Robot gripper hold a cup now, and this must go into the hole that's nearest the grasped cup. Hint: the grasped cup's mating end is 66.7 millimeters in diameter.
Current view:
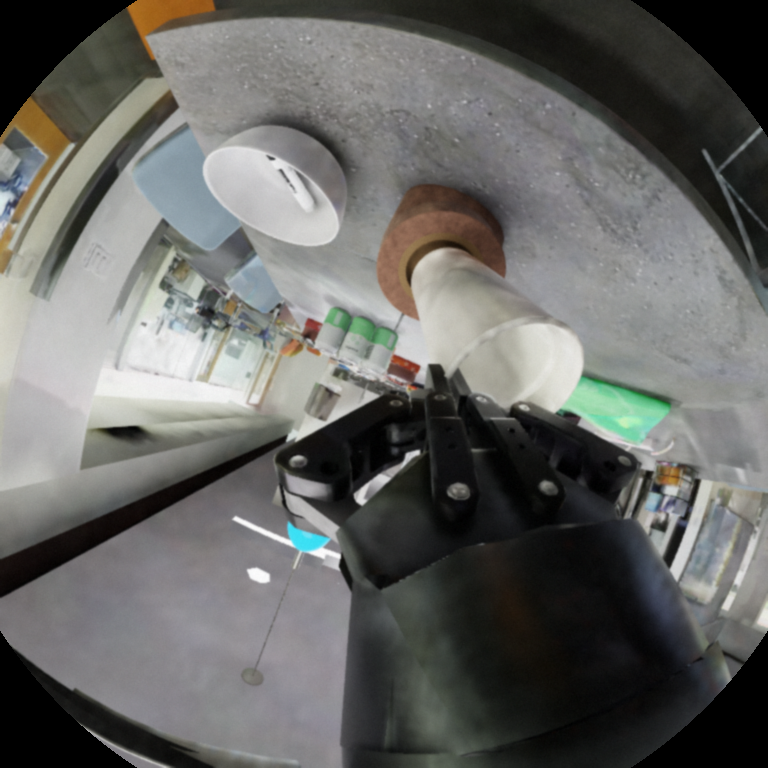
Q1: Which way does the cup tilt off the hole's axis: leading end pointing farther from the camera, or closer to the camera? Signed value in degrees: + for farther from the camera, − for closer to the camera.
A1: 4.2

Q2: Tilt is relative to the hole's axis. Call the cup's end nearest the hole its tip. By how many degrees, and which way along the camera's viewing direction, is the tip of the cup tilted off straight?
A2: 4.2° away from the camera

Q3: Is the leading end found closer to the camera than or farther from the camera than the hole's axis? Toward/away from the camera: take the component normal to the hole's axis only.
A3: Closer

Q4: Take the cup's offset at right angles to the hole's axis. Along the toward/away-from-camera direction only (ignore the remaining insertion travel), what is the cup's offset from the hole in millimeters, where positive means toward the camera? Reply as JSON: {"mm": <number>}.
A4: {"mm": 1.7}

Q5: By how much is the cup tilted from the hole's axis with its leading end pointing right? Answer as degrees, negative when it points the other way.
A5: -12.3

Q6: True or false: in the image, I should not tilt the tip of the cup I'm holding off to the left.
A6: True
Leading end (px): (445, 280)
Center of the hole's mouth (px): (442, 273)
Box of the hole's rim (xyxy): [406, 240, 477, 302]
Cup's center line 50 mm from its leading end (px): (463, 305)
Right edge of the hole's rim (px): (477, 268)
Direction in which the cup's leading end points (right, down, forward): [-0.12, -0.66, 0.74]
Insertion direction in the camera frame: [0.07, -0.75, 0.66]
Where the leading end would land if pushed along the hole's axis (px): (444, 271)
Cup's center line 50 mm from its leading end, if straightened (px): (450, 311)
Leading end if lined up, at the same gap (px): (443, 282)
